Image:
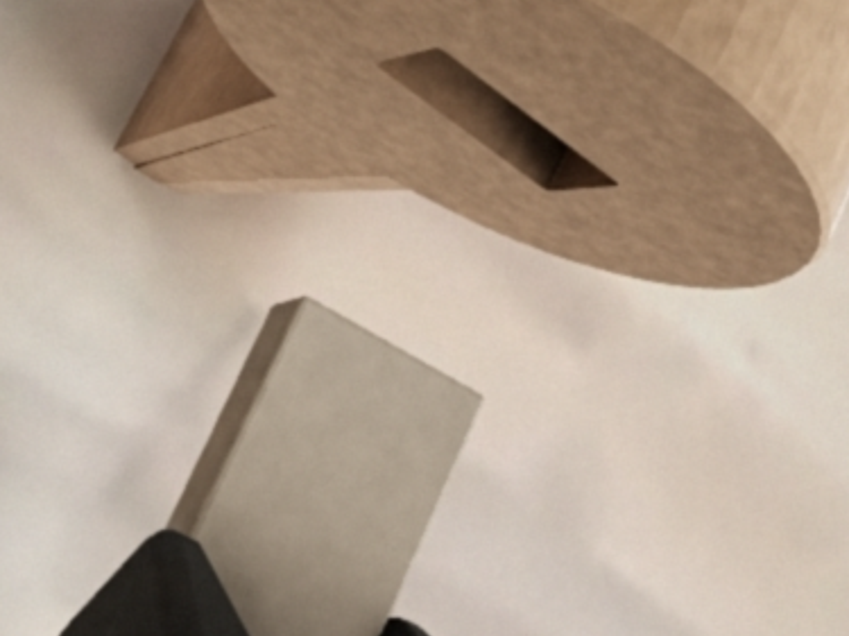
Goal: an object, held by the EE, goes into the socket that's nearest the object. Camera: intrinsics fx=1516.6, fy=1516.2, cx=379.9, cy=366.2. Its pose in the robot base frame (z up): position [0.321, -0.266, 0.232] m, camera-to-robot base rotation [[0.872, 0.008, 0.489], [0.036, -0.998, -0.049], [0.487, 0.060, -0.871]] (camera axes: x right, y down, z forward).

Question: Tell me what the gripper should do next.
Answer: Tilt the object's back end 3 deg away from the camera, pivoting on its leading end. Turn it 8 deg clockwise, as seen from its back end. Then guide it straight in.
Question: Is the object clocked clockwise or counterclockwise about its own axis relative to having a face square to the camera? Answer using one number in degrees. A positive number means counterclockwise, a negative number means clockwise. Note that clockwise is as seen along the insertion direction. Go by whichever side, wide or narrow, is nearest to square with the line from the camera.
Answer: -19
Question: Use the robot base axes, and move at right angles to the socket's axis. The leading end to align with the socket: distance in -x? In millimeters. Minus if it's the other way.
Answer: 0
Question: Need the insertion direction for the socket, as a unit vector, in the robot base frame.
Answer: [0.46, 0.89, 0.00]
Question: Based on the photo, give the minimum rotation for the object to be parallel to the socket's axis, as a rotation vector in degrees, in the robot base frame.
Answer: [3, -2, 0]
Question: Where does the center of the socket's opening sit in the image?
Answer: (497, 124)
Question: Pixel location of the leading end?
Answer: (379, 349)
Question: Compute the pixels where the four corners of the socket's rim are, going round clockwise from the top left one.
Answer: (372, 63), (439, 47), (621, 185), (546, 191)
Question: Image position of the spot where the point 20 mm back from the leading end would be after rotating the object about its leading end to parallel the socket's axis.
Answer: (271, 567)
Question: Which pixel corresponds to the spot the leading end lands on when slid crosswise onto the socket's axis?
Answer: (384, 351)
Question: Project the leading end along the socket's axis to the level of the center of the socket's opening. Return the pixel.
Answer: (491, 123)
